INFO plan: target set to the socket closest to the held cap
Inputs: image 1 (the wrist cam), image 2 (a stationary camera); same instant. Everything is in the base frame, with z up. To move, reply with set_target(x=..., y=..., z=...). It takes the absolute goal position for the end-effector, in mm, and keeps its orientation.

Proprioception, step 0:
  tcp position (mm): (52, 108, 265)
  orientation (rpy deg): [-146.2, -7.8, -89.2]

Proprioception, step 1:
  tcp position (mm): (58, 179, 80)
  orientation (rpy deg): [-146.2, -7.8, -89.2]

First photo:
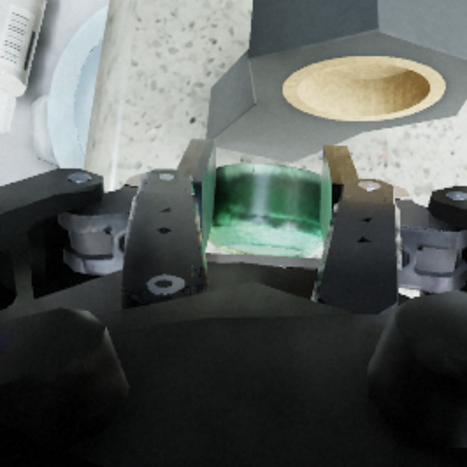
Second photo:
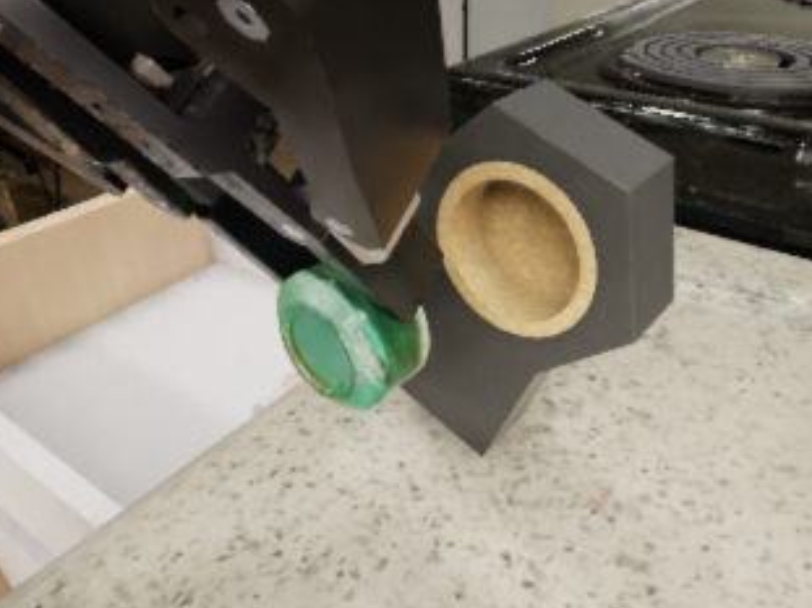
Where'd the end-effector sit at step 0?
(52, 108, 265)
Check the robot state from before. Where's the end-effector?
(58, 179, 80)
